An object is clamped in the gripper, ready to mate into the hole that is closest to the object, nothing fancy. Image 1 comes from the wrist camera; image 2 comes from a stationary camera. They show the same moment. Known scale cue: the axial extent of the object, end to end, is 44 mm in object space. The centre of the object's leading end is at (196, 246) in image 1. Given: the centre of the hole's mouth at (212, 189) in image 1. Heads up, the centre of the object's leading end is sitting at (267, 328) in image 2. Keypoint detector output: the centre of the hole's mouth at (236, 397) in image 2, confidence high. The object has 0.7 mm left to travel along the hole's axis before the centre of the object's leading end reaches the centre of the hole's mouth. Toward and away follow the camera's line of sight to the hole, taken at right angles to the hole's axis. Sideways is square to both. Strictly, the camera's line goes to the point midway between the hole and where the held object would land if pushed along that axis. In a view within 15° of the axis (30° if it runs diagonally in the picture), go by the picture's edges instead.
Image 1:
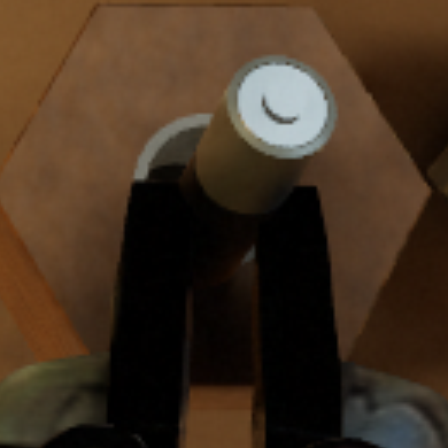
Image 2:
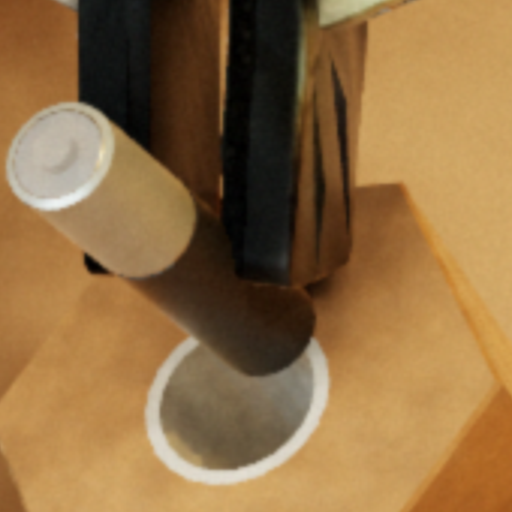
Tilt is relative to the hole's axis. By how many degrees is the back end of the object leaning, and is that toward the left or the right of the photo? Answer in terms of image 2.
7°, toward the left.
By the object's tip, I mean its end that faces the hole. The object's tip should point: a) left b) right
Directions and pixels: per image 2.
a
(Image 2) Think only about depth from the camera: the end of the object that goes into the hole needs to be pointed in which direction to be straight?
Toward the camera
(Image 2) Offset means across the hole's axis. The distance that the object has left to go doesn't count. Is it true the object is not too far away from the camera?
No
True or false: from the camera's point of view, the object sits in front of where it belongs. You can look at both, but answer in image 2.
False
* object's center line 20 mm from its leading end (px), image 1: (232, 188)
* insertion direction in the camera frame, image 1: [-0.07, 0.24, 0.97]
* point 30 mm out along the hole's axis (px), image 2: (106, 232)
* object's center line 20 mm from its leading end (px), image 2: (174, 249)
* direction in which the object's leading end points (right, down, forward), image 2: [0.41, 0.33, 0.85]
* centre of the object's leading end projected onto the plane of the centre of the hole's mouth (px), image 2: (270, 332)
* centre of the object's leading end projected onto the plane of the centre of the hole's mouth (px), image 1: (195, 247)
